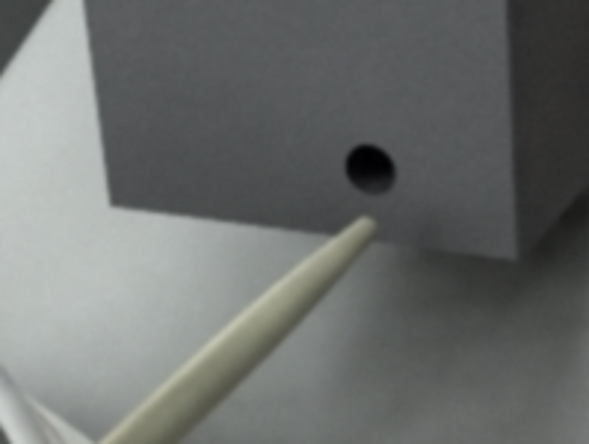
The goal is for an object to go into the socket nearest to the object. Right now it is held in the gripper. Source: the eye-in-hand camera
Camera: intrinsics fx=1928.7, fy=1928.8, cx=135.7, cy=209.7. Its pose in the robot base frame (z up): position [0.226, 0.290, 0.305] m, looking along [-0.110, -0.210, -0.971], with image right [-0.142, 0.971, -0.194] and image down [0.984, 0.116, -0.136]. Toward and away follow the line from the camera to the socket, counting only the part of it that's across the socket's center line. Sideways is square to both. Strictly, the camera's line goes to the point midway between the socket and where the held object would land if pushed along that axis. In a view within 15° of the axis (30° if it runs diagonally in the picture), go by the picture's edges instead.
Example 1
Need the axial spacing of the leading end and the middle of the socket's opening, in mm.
9 mm
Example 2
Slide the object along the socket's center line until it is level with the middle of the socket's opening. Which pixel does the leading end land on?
(398, 199)
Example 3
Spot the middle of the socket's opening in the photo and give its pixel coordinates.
(370, 170)
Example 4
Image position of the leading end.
(368, 227)
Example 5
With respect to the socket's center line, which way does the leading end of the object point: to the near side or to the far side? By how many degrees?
Far side, 7°
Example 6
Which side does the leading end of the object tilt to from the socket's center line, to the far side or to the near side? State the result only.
Far side
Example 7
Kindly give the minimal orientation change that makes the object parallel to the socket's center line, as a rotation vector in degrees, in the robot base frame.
[5, 6, -1]
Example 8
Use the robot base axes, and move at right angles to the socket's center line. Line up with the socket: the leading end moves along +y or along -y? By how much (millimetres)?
-y, 4 mm
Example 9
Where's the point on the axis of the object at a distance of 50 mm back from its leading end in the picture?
(188, 397)
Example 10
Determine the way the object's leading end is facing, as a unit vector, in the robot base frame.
[-0.46, 0.22, -0.86]
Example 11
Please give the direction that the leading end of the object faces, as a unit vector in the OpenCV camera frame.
[0.44, -0.31, 0.84]
